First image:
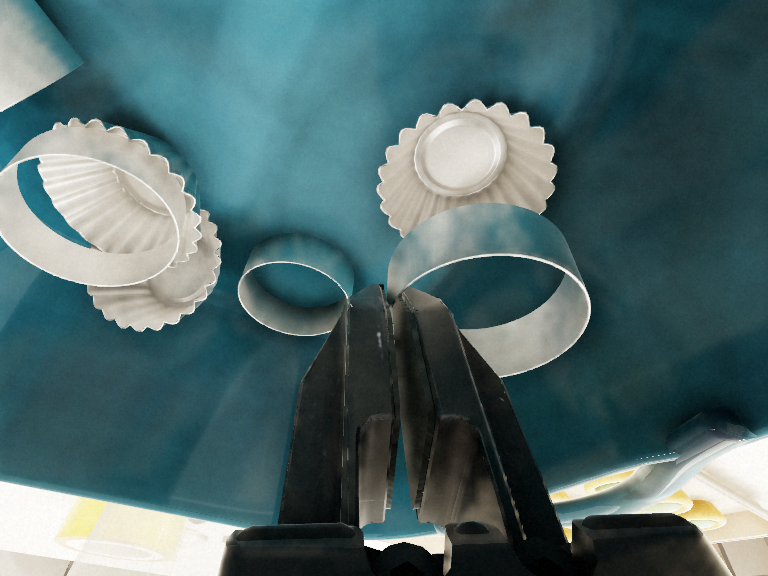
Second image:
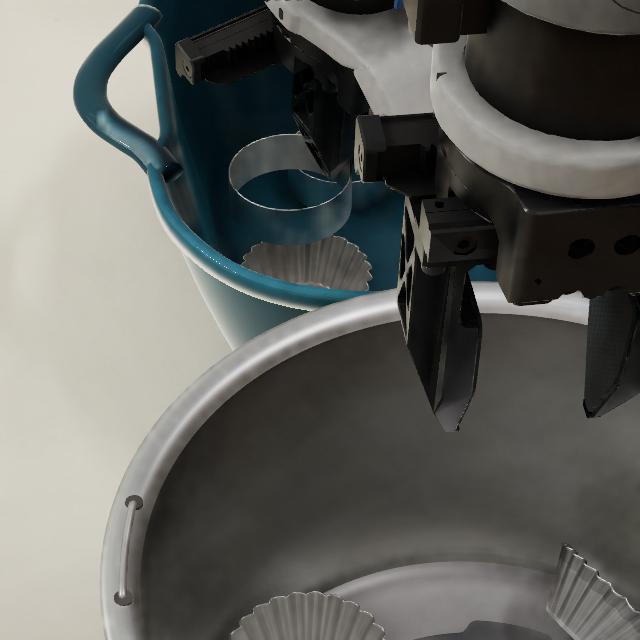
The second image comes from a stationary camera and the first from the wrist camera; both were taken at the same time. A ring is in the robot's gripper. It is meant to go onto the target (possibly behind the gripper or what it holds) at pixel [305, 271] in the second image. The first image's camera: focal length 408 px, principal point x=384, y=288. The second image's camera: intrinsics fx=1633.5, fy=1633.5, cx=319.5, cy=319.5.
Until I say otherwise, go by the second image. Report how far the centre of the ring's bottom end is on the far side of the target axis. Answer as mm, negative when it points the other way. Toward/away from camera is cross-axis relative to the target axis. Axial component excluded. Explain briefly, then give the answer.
The second image: leading end at x=290, y=206, target at x=305, y=271
The first image: leading end at x=476, y=276, target at x=464, y=190
Let g be the gap along the axis, d the offset away from the second image's camera, and s the offset to the right in the second image
s ≈ -5.7 mm
In the second image it looks 25.5 mm out along the axis: 0.75 g + 0.66 d = 25.5
In the first image it looks -0.1 mm across the axis (right is positive): -0.77 d - 0.64 s = -0.1
Solving: g = 29.7 mm, d = 4.9 mm
Answer: 4.9
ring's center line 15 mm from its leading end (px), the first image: x=483, y=320
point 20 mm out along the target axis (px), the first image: x=470, y=232
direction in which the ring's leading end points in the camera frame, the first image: [0.04, -0.73, 0.69]
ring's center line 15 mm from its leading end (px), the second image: x=290, y=175
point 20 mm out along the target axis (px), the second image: x=305, y=233
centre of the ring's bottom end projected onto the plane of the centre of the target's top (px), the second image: x=291, y=263
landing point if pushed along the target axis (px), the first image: x=467, y=210
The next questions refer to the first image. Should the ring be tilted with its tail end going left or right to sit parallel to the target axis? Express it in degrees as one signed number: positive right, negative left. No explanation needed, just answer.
-1
